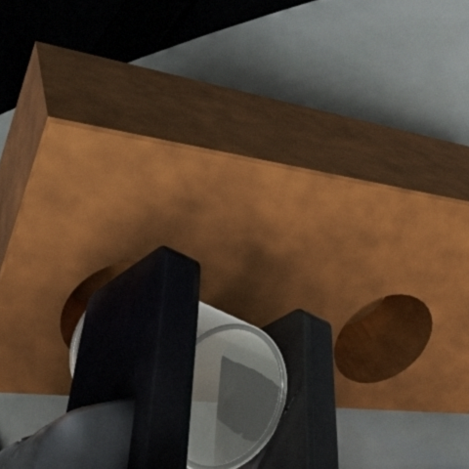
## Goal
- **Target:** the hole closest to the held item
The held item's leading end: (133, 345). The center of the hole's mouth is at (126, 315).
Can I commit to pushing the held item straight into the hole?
No. Swing the held item's rear end 20° left and 20° to the far side, pivoting on its leading end. Then guide it straight in.
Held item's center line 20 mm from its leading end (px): (184, 374)
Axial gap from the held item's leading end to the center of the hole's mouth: 8.4 mm
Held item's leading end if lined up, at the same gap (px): (133, 344)
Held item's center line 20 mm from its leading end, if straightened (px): (153, 427)
